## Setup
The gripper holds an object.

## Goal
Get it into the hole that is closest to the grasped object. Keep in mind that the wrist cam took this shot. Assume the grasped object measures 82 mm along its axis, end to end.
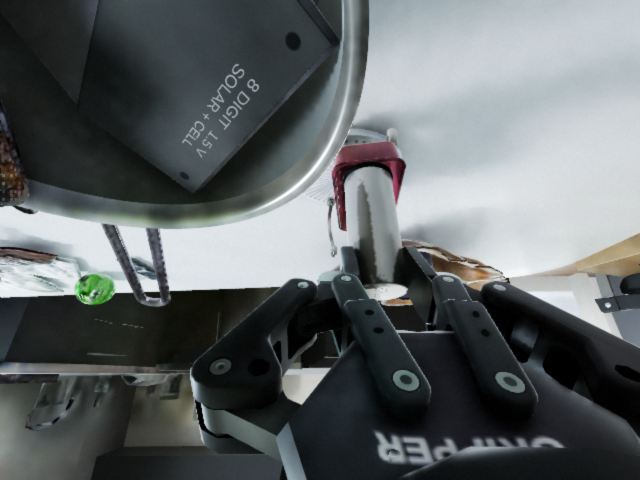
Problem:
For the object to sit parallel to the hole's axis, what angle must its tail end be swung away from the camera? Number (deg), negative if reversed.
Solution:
+4
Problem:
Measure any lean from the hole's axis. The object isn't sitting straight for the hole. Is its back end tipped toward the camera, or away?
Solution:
Toward
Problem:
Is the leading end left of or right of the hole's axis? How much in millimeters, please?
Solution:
right, 2.1 mm
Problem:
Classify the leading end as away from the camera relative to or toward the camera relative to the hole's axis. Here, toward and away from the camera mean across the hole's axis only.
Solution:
toward
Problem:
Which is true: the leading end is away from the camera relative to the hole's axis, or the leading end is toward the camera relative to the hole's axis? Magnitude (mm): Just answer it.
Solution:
toward, 35.0 mm
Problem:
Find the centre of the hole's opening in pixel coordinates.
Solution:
[367, 202]
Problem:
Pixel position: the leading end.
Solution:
[367, 178]
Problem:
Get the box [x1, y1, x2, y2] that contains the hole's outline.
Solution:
[334, 160, 404, 230]
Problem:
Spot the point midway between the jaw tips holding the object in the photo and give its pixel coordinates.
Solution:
[376, 261]
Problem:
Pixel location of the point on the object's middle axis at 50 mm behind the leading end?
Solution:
[373, 241]
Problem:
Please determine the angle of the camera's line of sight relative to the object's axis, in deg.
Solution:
50 deg
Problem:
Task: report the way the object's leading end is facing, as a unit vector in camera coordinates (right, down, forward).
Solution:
[0.00, -0.88, 0.48]
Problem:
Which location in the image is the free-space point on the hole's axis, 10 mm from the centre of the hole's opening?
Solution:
[368, 213]
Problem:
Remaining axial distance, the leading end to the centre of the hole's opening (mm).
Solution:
1.7 mm
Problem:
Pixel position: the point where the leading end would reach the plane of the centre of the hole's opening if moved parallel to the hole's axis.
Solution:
[367, 176]
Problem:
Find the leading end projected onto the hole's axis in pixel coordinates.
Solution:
[367, 204]
